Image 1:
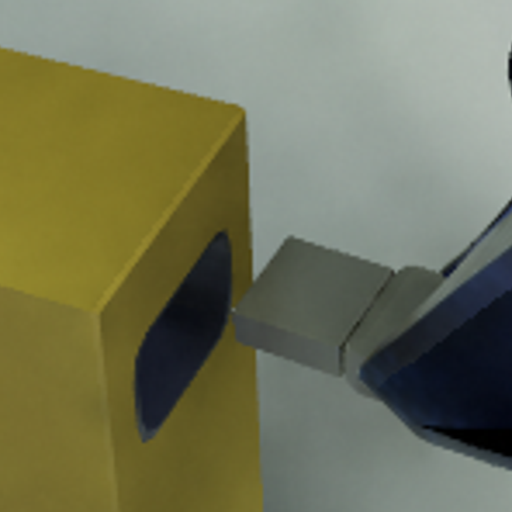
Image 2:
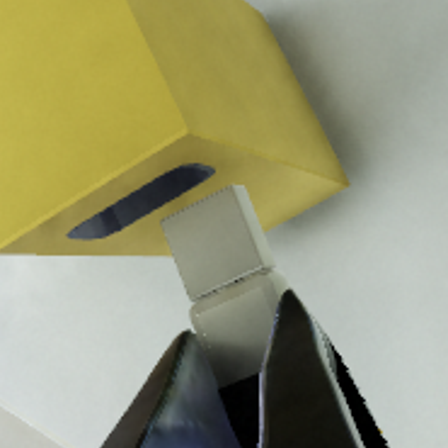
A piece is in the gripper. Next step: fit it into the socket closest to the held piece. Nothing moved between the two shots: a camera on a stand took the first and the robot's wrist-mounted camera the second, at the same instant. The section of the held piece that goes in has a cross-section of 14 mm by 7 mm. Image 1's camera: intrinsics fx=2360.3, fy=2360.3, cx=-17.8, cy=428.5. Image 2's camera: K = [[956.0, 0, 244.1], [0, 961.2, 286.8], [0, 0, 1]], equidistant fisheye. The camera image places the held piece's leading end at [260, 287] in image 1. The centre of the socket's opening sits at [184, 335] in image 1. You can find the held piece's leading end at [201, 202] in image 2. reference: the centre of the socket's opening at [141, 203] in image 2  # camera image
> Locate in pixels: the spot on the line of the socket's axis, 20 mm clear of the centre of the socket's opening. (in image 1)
[374, 390]
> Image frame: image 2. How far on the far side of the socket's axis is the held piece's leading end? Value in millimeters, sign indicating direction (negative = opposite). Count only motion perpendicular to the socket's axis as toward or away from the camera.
-4
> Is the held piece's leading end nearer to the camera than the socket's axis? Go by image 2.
Yes
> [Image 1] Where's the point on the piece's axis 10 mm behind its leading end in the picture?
[350, 317]
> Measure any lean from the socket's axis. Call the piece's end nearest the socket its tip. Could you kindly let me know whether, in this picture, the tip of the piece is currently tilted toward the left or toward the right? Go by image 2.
The tip is tilted toward the right.
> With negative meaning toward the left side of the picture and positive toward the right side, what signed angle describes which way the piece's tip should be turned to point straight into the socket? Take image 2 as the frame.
-4°
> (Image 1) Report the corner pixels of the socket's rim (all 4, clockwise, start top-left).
[225, 225], [230, 320], [144, 446], [135, 352]
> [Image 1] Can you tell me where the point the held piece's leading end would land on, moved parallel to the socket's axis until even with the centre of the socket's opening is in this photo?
[220, 276]
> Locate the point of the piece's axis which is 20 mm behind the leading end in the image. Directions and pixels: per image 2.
[255, 341]
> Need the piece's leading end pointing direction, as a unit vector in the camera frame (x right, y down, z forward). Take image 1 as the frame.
[-0.83, -0.32, 0.46]
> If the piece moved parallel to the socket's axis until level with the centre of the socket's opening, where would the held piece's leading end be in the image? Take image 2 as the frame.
[187, 173]
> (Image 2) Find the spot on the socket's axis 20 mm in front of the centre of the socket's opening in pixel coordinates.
[201, 333]
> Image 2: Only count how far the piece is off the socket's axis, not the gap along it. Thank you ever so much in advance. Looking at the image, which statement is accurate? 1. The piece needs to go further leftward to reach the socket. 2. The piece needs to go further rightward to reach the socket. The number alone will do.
1
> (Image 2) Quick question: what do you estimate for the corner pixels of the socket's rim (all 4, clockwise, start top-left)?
[64, 235], [181, 164], [216, 173], [106, 237]
